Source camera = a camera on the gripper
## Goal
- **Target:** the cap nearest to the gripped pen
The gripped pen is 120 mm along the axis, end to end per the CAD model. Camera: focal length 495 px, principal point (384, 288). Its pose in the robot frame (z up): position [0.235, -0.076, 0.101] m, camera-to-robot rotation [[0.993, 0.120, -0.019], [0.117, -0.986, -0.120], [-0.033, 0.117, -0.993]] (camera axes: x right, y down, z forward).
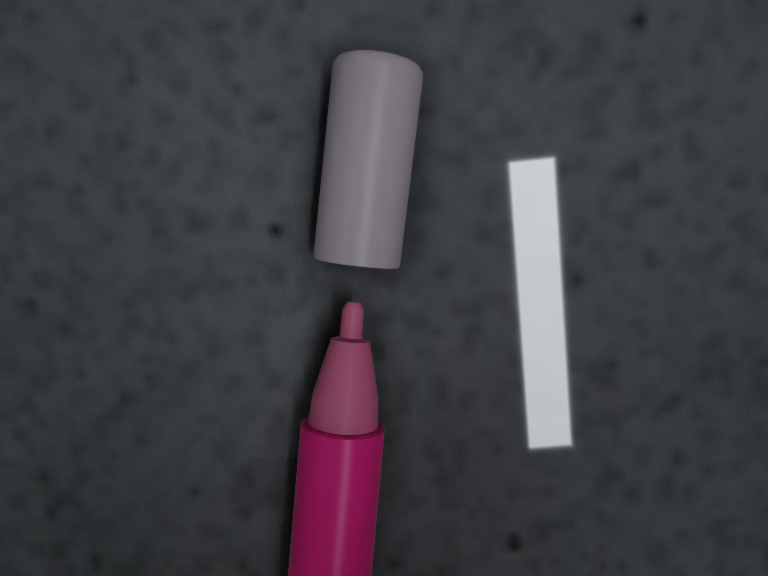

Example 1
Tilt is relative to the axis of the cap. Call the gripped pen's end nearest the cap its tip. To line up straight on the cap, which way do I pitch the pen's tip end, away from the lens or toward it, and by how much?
Toward the lens, 5.3°
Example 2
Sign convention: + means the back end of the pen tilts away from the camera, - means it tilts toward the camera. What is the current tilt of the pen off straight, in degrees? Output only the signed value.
-5.3
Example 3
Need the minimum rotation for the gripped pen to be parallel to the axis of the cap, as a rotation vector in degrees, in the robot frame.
[5, 0, -2]
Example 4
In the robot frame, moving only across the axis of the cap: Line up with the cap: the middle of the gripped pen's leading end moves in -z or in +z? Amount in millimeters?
-z, 2.1 mm
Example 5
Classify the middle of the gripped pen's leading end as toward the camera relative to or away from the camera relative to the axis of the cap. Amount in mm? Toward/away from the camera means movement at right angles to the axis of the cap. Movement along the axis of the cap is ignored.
Hard to tell from this view: somewhere between 5.0 mm toward and 6.0 mm away. I'd look again from closer, or from another side.
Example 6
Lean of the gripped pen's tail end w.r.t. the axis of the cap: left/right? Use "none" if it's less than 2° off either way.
none
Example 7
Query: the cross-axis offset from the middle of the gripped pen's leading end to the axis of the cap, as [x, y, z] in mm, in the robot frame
[-0.4, 0.0, -2.1]
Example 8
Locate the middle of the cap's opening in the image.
(356, 262)
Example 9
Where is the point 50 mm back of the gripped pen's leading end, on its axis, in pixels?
(330, 567)
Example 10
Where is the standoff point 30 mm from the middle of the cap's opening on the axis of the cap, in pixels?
(339, 415)
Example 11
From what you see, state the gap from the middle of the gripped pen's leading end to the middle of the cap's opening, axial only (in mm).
7.2 mm
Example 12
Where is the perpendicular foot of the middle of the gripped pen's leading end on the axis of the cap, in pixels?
(352, 300)
